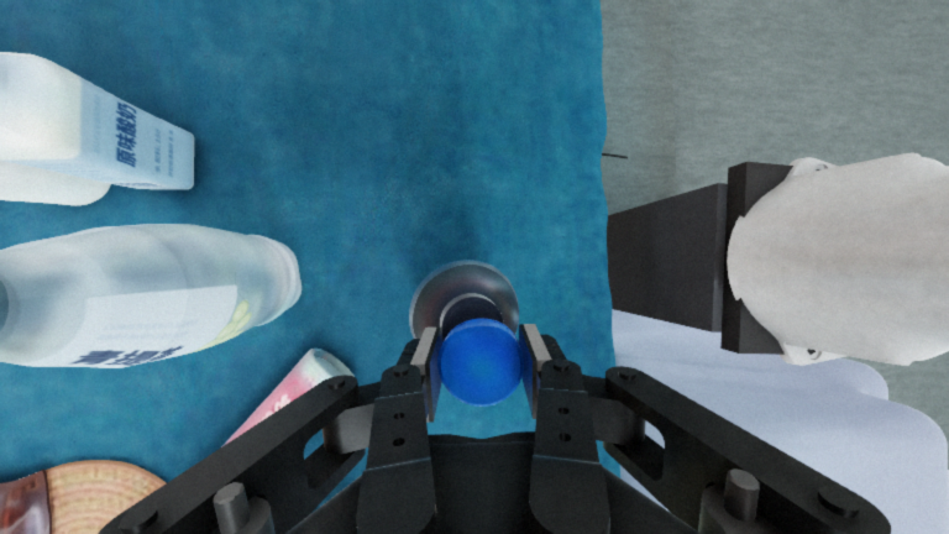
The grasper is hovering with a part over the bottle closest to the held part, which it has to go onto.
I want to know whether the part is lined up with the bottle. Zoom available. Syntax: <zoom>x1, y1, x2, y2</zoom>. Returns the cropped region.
<zoom>380, 230, 600, 450</zoom>
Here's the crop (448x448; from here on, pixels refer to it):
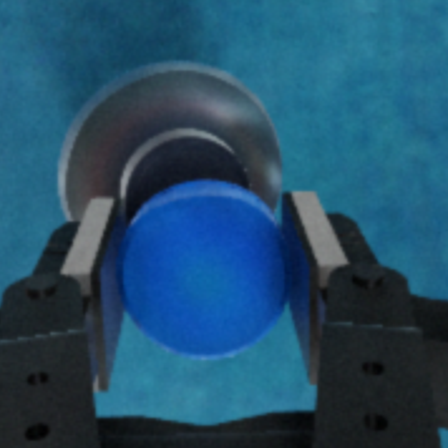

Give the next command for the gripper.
Tilt the part's rear end 7 deg to the right, pivoting on its leading end. Shift the part 3 mm to the left and 11 mm toward the top of the picture. Then guide it straight on.

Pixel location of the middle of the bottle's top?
(190, 201)

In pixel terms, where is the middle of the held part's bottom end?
(204, 255)

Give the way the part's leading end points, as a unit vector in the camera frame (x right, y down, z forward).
[0.00, -0.02, 1.00]

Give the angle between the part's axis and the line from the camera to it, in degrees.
15

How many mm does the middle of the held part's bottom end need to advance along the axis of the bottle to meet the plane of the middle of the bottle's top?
Can't tell exactly when looking along the axis: about 0 to 7 mm. A side view would settle it.

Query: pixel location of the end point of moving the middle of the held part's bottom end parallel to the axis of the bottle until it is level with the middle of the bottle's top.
(202, 253)

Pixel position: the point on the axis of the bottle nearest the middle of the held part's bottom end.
(191, 203)

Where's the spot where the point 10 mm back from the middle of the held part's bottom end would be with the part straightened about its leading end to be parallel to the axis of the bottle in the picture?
(211, 268)

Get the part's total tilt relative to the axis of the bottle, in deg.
7
